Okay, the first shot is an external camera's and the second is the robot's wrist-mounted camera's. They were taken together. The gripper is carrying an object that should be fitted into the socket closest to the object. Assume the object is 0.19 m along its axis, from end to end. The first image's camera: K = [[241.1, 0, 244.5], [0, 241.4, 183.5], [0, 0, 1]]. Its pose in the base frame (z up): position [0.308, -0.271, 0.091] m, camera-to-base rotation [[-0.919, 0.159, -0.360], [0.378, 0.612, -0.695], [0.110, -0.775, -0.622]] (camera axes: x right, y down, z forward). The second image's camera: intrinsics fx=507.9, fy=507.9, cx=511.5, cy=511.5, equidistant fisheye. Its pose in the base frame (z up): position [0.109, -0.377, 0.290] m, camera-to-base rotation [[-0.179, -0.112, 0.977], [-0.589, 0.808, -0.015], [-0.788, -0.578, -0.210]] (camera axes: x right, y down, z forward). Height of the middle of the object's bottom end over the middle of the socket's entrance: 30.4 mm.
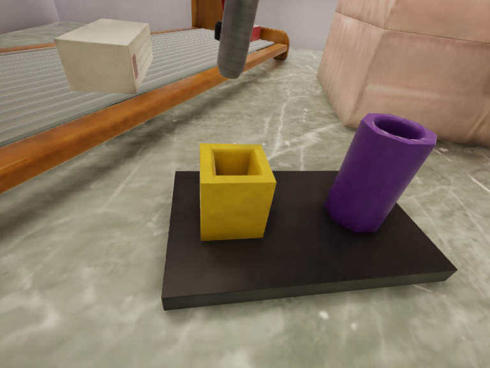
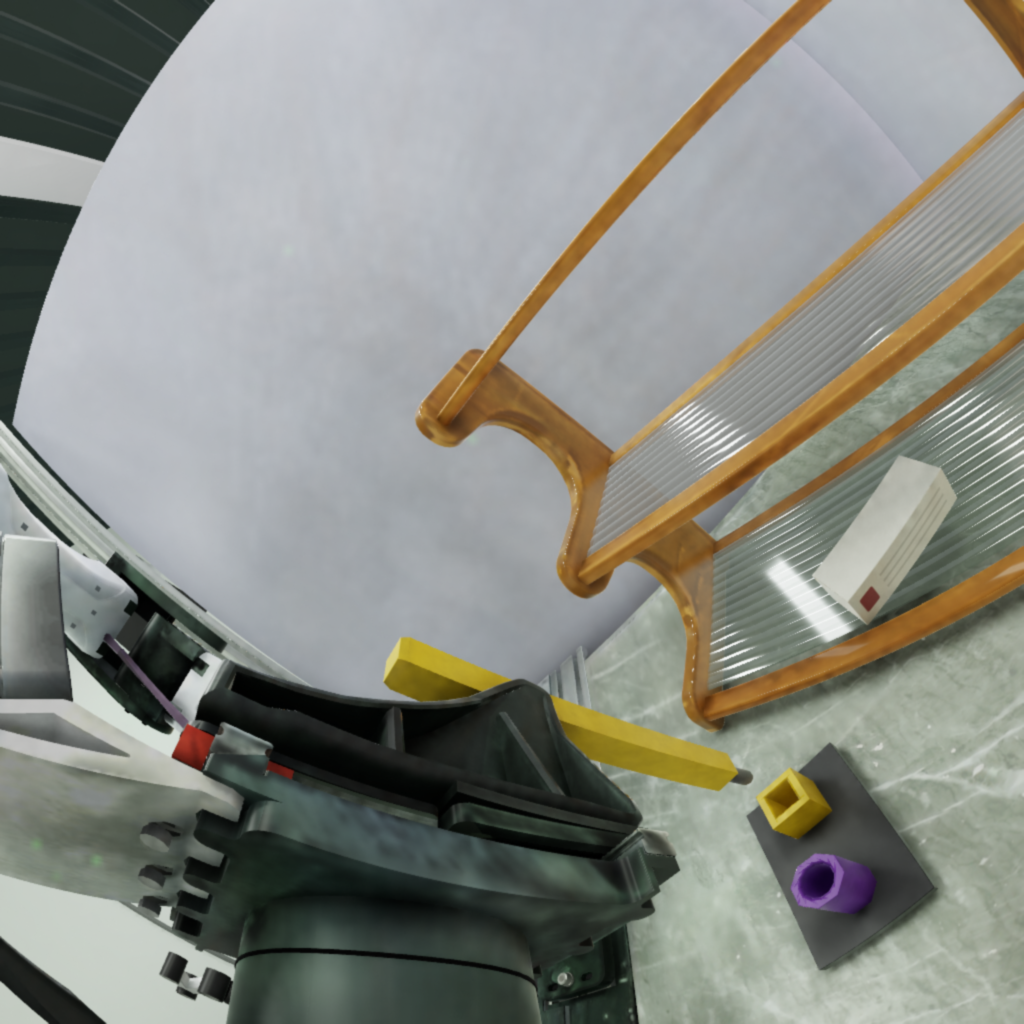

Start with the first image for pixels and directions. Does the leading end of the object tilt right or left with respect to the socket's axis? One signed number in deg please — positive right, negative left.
-6
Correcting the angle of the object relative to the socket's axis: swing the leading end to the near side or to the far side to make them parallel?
Near side
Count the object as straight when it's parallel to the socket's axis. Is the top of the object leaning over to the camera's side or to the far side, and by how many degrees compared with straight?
To the camera's side, 6 degrees.
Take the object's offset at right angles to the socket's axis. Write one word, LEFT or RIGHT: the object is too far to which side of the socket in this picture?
LEFT
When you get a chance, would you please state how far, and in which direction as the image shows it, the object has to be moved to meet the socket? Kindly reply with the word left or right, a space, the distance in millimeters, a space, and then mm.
right 4.3 mm
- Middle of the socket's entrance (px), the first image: (235, 160)
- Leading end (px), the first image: (228, 75)
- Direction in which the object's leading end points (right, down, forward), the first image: [-0.22, 0.69, 0.69]
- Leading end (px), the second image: (749, 778)
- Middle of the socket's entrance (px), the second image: (781, 798)
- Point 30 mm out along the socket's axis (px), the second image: (753, 783)
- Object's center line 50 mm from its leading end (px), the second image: (685, 762)
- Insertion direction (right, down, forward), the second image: [0.79, 0.58, 0.21]
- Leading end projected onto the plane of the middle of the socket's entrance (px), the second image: (777, 793)
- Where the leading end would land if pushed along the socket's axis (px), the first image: (223, 161)
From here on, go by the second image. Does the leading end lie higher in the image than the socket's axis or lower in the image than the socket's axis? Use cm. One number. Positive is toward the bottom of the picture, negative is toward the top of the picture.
-0.13
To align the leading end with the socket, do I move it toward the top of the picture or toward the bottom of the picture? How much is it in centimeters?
Down, 0.13 cm
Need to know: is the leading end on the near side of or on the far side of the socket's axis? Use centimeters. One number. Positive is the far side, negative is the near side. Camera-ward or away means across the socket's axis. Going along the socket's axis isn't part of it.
0.44
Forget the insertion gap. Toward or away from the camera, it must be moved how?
Toward the camera
